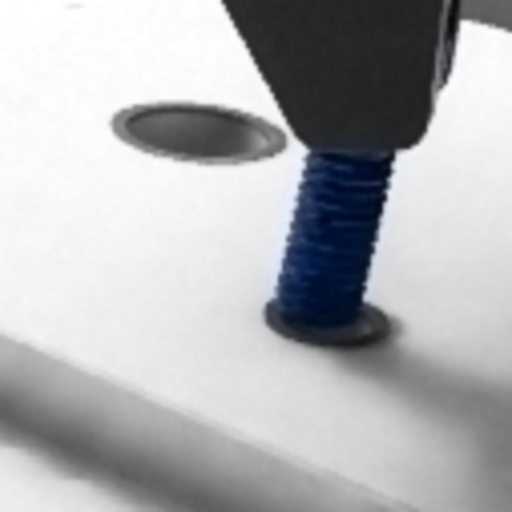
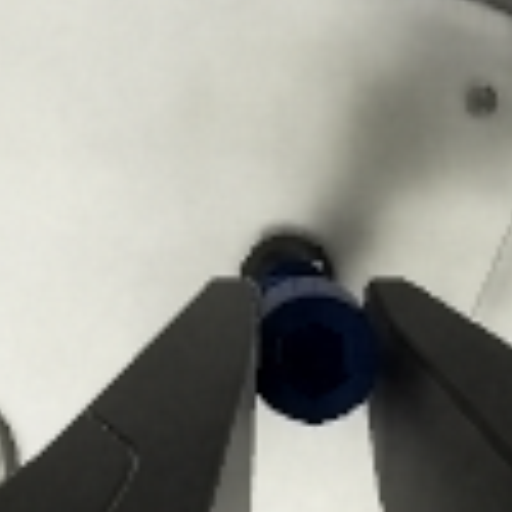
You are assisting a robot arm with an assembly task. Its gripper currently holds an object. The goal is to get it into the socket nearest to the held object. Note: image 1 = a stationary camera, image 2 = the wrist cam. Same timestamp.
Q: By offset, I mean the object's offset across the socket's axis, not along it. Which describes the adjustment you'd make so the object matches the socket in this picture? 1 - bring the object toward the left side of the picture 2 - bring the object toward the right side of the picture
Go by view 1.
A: 2

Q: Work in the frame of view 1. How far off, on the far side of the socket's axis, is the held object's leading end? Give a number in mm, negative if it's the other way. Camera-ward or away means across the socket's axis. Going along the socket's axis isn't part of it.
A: -0.7

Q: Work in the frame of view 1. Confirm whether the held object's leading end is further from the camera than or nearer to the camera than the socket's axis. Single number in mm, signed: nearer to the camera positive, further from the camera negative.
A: 0.7
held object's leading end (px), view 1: x=315, y=310
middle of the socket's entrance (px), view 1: x=325, y=318
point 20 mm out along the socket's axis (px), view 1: x=353, y=115
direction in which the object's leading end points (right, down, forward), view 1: [-0.20, 0.95, 0.25]
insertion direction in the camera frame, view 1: [-0.11, 0.96, 0.26]
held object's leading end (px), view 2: x=294, y=291
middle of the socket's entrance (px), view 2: x=287, y=281
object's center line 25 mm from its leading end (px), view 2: x=311, y=350
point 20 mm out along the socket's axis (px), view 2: x=303, y=340
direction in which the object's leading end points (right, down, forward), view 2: [-0.01, -0.06, 1.00]
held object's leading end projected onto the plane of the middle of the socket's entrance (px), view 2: x=293, y=289
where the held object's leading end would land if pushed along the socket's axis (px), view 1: x=314, y=320
